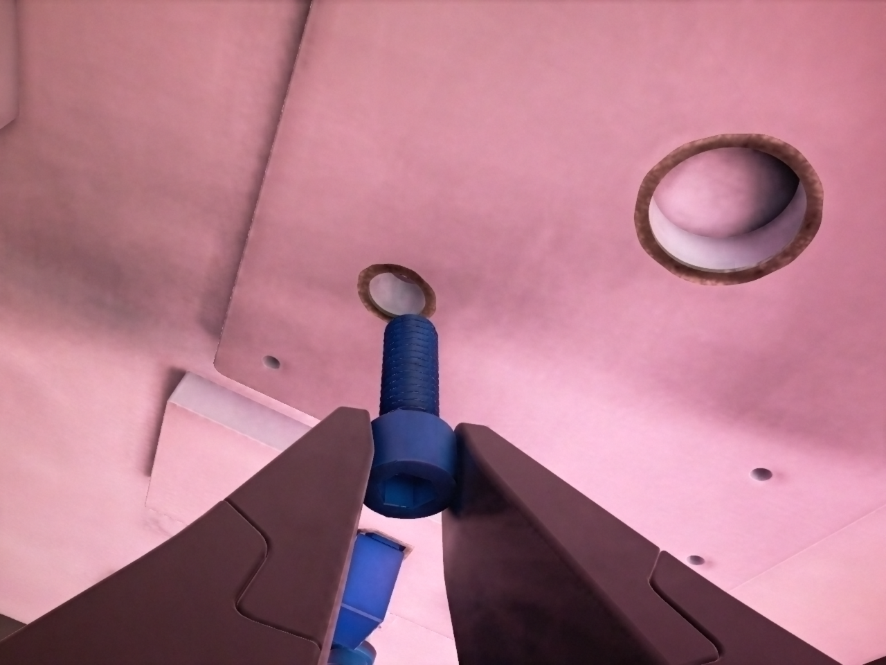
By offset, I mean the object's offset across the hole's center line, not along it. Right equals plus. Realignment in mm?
-4.3 mm
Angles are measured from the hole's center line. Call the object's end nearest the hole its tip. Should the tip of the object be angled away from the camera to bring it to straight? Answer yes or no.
no
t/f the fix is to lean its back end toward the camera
false
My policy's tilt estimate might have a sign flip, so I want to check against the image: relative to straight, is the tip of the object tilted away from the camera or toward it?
The tip is tilted away from the camera.
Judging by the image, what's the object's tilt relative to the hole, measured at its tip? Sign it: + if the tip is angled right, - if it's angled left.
-14°
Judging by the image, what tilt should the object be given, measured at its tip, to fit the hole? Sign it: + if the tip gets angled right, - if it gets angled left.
14°
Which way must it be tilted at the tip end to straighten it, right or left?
right
